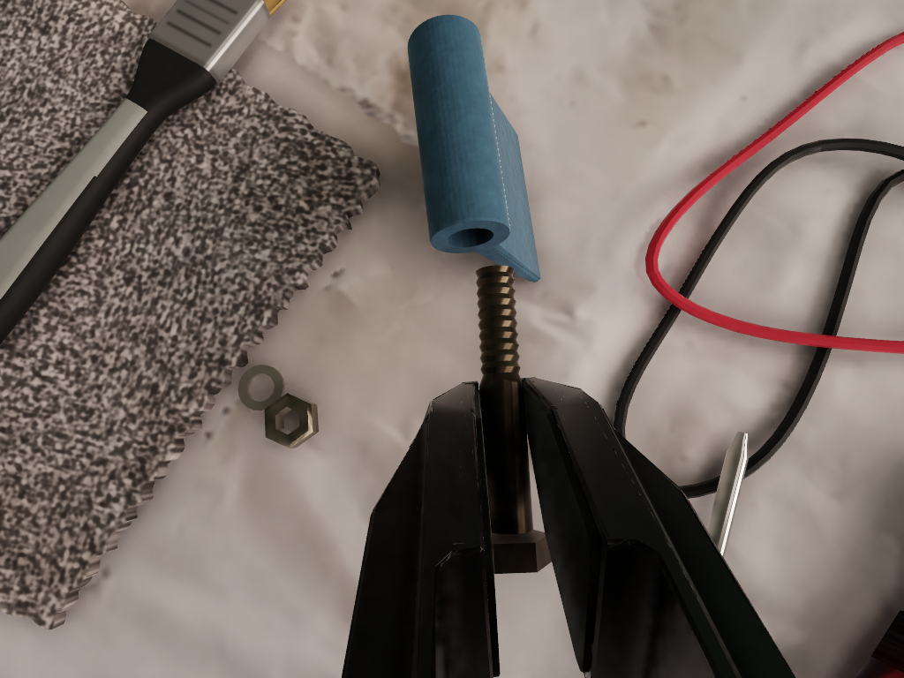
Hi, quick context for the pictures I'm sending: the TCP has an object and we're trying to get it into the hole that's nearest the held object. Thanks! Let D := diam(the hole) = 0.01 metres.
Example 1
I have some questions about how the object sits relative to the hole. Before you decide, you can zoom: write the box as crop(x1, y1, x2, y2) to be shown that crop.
crop(360, 200, 640, 480)
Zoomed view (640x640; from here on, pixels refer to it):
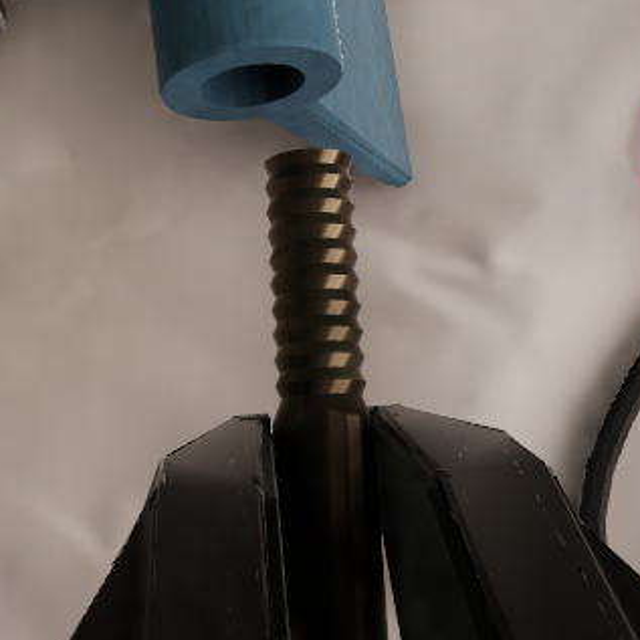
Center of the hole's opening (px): (252, 86)
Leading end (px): (307, 163)
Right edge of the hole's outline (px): (305, 78)
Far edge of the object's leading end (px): (308, 176)
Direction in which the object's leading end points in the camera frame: [-0.04, -0.98, 0.18]
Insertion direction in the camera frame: [-0.12, -0.98, 0.19]
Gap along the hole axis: 7 mm
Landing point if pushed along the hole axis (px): (297, 89)
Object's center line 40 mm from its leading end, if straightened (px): (368, 595)
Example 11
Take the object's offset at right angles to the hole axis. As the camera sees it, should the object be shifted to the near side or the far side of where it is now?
the near side
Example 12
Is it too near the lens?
No
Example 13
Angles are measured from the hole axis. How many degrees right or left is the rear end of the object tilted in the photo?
4° left.
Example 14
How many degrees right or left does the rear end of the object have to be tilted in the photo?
4° right.
